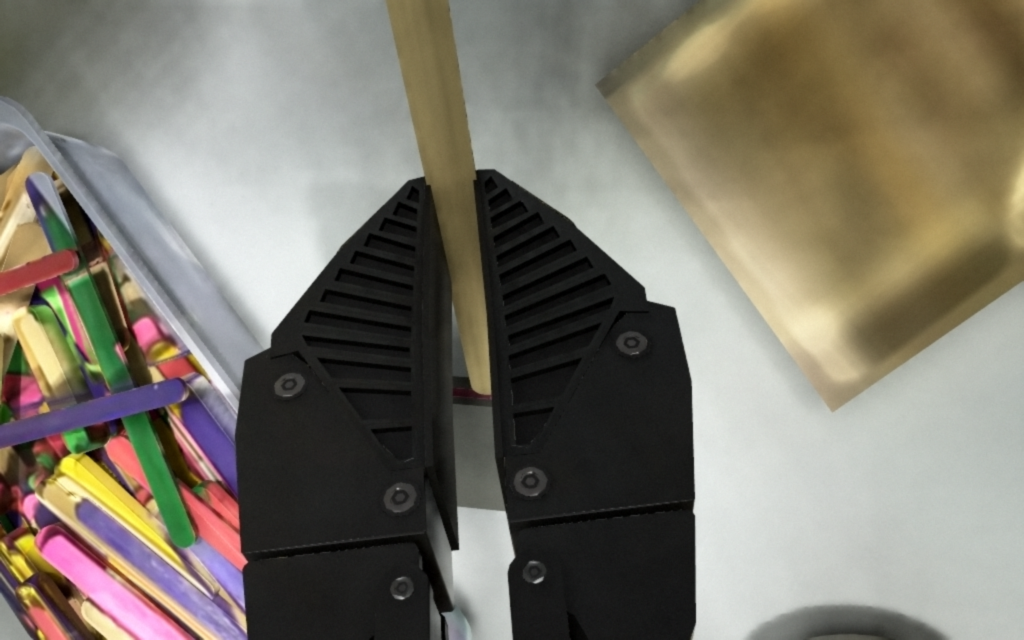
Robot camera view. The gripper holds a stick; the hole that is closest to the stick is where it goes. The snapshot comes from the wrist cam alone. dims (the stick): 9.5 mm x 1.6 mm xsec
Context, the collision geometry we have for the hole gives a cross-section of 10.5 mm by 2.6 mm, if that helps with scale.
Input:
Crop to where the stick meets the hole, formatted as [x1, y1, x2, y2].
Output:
[420, 290, 560, 430]
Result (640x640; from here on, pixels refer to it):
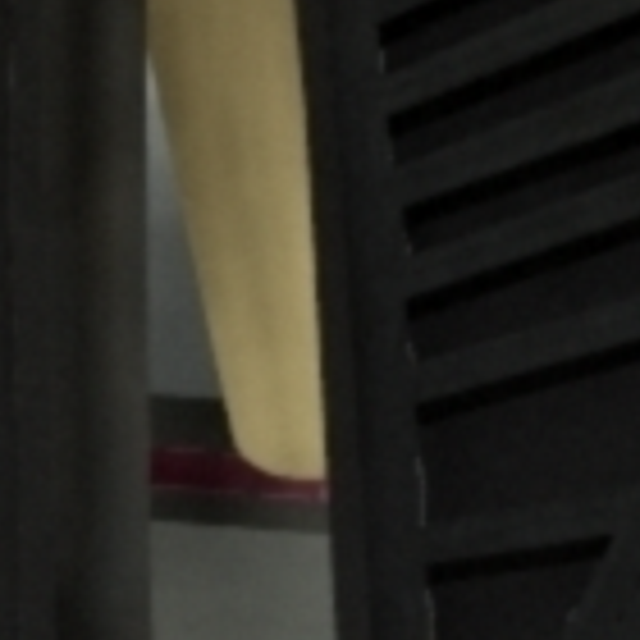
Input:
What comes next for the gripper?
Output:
Tilt the stick's tail end 2.0° right and 4.1° farther from the camera, pivoting on its leading end. Roll it 12.3° clockwise, as seen from its tail end. Shift the stick 5.4 mm left and 1.4 mm farther from the camera. Then push it straight in.
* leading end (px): (328, 466)
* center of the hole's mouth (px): (232, 472)
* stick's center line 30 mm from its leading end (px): (260, 105)
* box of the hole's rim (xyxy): [136, 448, 327, 497]
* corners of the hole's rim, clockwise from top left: (145, 448), (327, 462), (319, 497), (136, 483)
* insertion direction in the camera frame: [0.07, 0.72, 0.69]
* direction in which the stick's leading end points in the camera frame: [0.09, 0.66, 0.75]
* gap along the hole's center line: 1.0 mm
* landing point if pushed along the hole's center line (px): (330, 477)
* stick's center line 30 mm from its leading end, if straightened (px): (276, 71)
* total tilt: 4.6°
